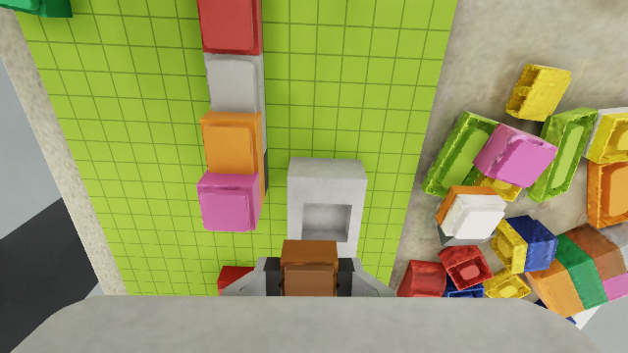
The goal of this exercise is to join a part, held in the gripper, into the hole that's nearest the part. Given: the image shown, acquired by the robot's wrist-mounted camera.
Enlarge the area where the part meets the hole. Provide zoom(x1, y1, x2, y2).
zoom(240, 160, 400, 320)
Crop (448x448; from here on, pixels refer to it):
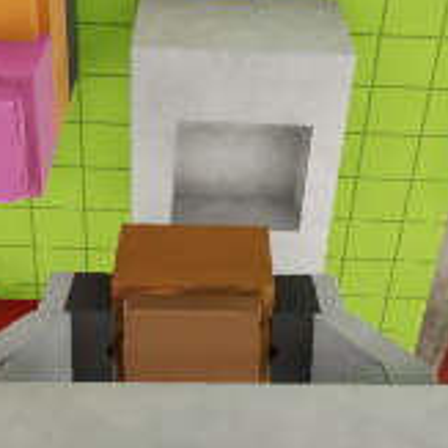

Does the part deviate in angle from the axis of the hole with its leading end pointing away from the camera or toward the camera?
Away

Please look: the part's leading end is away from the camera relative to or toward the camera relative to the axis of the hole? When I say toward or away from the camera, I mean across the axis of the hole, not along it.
Away

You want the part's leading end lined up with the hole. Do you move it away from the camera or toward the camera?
Toward

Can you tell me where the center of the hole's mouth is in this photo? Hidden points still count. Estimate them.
(238, 178)

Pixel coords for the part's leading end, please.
(193, 282)

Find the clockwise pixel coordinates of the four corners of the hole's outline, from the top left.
(173, 119), (313, 125), (299, 232), (170, 227)

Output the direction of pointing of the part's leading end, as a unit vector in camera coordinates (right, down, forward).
[0.01, -0.41, 0.91]

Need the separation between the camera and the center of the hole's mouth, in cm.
20.3 cm

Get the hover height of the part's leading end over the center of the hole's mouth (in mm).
29

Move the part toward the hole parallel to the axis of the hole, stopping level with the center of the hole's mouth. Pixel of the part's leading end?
(196, 197)
